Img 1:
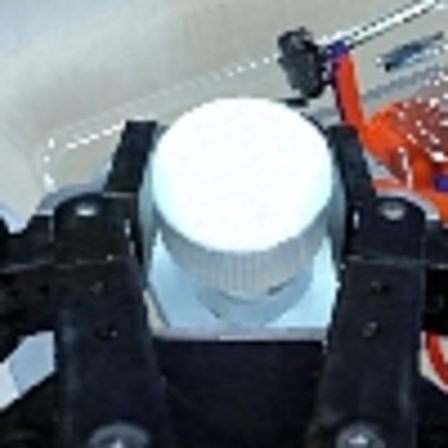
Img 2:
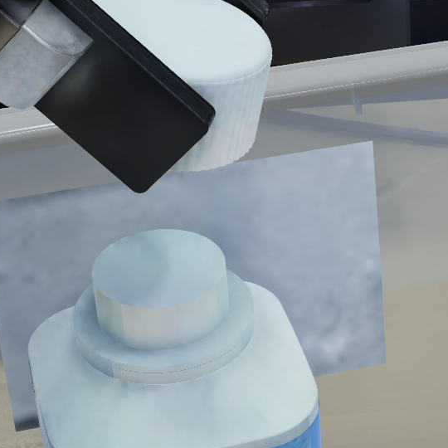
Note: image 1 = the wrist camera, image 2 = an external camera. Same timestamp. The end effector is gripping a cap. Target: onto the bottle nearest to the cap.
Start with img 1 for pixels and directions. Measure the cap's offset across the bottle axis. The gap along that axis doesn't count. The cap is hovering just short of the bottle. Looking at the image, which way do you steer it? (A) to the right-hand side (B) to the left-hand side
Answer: A

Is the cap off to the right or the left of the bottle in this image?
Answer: The left

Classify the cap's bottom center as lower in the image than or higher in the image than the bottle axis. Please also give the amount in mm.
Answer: Higher, 1 mm

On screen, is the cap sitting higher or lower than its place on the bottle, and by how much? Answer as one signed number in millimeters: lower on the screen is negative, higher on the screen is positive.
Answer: +1 mm

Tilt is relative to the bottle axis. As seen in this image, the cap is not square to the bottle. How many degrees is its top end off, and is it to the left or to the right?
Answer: 5 degrees, to the left

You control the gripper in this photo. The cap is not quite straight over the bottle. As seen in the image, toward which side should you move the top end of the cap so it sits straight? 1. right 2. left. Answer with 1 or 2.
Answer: 1

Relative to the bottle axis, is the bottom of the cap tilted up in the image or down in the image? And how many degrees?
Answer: Down, 14°
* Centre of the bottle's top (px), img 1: [253, 250]
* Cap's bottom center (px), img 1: [243, 214]
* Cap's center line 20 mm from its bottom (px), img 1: [241, 169]
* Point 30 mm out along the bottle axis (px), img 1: [261, 223]
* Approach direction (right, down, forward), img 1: [-0.12, 0.30, 0.95]
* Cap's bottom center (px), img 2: [155, 118]
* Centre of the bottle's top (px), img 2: [158, 267]
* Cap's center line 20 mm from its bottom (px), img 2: [171, 29]
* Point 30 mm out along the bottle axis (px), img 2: [145, 145]
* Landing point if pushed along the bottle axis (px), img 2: [169, 255]
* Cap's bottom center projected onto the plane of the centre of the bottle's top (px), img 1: [237, 245]
